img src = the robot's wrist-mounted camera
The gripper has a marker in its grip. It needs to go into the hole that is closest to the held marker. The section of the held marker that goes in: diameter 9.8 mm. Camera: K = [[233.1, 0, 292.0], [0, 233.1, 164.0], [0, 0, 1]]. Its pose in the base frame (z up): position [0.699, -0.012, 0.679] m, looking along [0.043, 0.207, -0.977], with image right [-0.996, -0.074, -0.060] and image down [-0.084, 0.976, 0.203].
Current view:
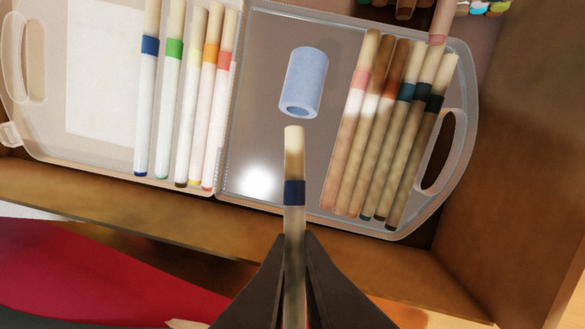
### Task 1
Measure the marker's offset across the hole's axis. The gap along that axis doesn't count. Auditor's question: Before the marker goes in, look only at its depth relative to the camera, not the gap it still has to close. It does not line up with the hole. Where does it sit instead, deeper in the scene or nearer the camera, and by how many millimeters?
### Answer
Deeper in the scene, 3 mm
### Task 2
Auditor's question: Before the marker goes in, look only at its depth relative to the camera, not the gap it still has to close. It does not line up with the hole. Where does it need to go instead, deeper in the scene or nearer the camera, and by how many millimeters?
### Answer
Nearer the camera, 3 mm
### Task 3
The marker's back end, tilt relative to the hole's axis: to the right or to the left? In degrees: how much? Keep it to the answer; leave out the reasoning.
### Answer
12.7° right
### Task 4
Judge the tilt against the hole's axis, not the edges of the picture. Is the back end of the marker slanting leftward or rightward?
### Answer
It slants rightward.
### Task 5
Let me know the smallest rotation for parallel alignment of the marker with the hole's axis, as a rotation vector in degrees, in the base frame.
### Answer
[2, 4, -12]
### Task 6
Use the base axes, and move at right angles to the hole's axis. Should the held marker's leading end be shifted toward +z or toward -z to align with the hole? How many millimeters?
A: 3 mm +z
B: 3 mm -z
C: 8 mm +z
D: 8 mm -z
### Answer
A
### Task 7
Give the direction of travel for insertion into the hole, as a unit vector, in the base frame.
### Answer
[-0.13, -0.93, -0.33]
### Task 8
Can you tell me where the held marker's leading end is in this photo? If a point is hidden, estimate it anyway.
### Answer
x=294, y=127
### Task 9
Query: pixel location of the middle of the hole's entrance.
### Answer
x=297, y=111
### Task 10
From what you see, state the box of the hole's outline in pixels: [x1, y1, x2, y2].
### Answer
[286, 106, 309, 116]
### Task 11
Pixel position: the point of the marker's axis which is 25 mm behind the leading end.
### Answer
x=294, y=177
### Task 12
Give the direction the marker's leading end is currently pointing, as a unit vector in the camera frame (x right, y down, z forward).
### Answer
[0.00, -1.00, 0.10]
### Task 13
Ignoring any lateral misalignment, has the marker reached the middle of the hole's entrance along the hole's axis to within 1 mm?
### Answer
No
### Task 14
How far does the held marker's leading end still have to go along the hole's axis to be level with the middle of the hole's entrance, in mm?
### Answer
7 mm
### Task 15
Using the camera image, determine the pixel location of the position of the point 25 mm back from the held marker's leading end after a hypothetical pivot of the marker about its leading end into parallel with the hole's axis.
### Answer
x=283, y=176
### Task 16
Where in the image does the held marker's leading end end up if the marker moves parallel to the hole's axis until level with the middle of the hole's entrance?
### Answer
x=297, y=113
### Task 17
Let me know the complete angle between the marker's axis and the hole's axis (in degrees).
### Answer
12.8
